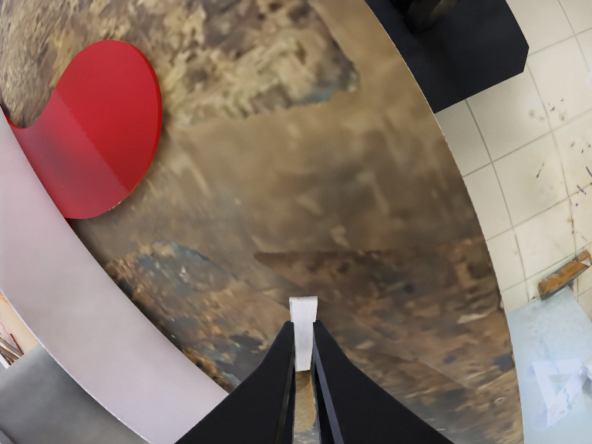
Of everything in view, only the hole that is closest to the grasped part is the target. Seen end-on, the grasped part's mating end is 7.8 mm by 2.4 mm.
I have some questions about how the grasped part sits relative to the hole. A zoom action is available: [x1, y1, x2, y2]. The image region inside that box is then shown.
[250, 310, 350, 410]
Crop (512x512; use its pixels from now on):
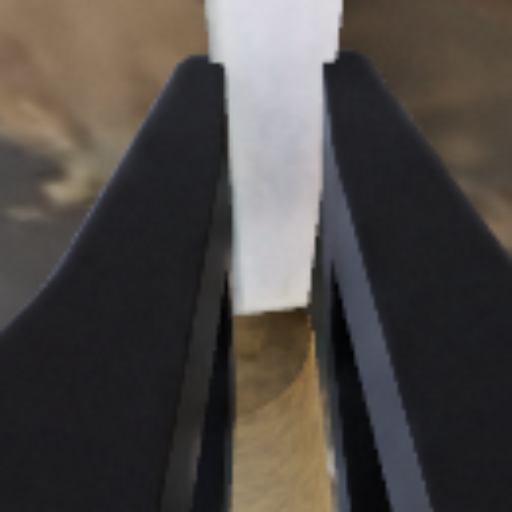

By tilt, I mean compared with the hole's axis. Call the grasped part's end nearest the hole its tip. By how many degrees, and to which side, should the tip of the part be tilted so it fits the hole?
4.9° to the right

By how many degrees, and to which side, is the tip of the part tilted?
4.9° to the left

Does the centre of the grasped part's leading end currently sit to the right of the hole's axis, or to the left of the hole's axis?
right

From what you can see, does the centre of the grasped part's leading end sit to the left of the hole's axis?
no

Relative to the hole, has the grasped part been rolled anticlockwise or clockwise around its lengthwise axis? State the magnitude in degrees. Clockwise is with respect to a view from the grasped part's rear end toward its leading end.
anticlockwise, 11.3°

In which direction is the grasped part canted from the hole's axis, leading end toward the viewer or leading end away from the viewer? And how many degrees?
away, 1.3°

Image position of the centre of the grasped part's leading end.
(270, 304)

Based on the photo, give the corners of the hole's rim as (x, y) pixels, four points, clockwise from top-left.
(161, 320), (262, 332), (254, 362), (151, 349)

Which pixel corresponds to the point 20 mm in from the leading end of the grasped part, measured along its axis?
(271, 133)

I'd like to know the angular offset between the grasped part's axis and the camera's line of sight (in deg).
38.4°

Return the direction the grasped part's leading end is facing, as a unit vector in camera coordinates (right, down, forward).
[0.01, 0.92, 0.40]

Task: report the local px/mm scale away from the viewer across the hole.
9.3

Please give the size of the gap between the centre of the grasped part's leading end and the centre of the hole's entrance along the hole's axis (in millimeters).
3.9 mm

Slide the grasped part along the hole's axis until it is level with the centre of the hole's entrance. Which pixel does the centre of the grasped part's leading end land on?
(274, 332)

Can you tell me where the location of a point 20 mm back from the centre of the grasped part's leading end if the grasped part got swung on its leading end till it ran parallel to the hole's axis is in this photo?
(246, 131)
